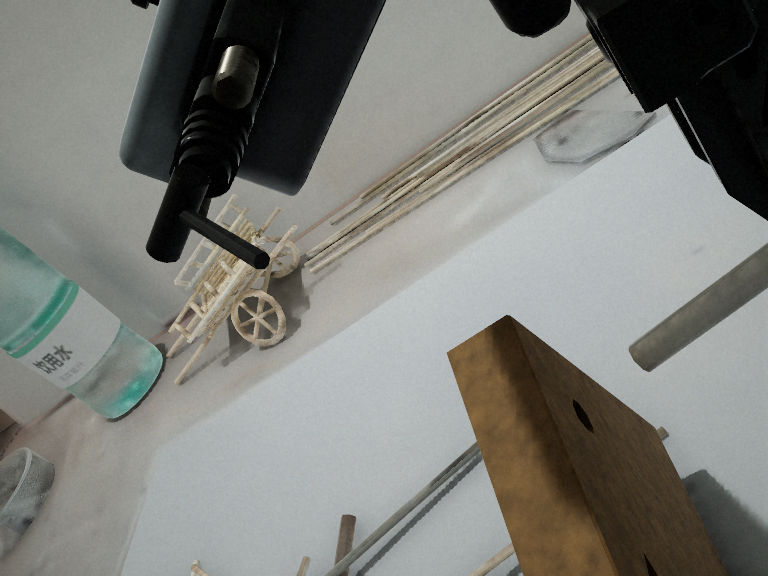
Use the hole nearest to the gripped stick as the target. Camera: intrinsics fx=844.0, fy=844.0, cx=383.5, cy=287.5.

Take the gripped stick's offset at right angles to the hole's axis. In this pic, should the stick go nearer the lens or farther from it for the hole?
Farther

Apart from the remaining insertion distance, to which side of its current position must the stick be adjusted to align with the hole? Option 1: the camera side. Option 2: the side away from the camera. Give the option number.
2

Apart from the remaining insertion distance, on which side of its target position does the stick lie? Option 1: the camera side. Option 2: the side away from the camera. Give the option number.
1

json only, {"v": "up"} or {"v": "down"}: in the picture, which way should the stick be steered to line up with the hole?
{"v": "down"}

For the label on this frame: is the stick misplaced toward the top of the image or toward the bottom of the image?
Top

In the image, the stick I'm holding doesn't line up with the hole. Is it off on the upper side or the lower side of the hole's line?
upper

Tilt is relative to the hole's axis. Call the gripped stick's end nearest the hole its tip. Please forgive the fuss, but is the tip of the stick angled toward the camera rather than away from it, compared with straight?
No

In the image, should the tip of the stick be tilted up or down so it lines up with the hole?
up

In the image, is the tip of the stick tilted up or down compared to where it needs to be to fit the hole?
down

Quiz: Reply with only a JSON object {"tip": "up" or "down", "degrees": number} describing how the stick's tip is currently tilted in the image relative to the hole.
{"tip": "down", "degrees": 6}
